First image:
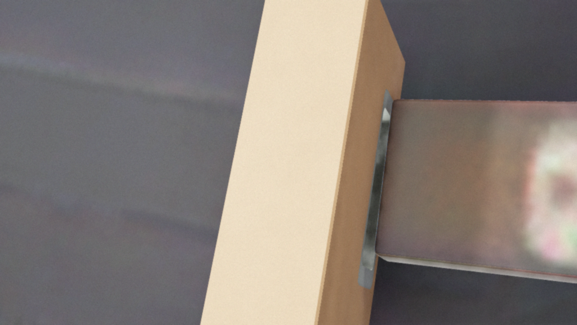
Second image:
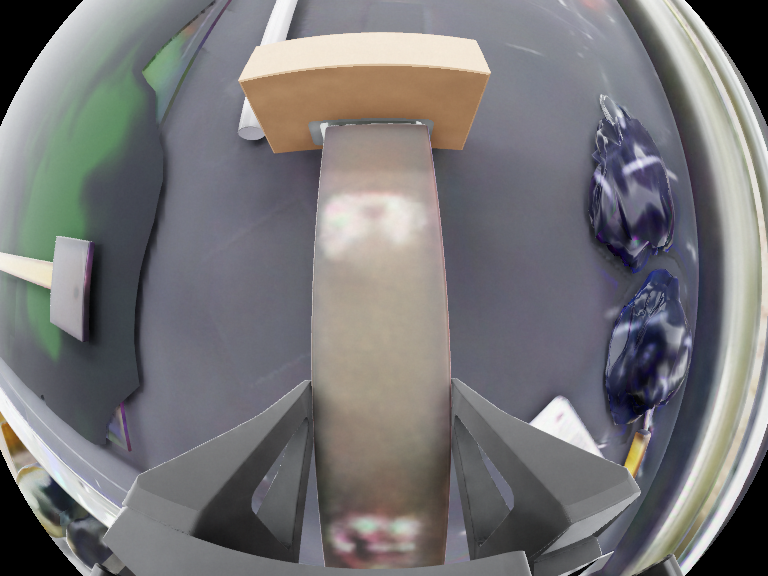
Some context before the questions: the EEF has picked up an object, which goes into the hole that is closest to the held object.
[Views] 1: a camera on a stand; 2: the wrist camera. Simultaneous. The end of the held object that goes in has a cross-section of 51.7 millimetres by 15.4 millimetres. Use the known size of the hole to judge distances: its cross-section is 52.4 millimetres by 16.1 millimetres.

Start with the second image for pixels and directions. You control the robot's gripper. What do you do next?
Shift the object 3 mm left and 2 mm away from the camera. Then guide it straight in.

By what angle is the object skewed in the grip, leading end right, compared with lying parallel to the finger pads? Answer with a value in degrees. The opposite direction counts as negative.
0
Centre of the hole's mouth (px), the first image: (378, 188)
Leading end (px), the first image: (386, 179)
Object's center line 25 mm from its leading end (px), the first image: (465, 184)
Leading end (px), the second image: (376, 132)
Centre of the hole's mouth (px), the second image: (371, 131)
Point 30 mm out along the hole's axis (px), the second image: (370, 176)
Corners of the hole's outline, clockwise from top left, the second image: (319, 123), (422, 121), (419, 141), (324, 142)
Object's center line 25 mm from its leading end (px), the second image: (377, 169)
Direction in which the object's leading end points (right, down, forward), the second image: [-0.02, -0.97, 0.23]
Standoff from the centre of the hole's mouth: 3 mm
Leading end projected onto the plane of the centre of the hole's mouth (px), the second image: (376, 128)
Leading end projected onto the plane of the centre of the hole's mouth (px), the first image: (378, 178)
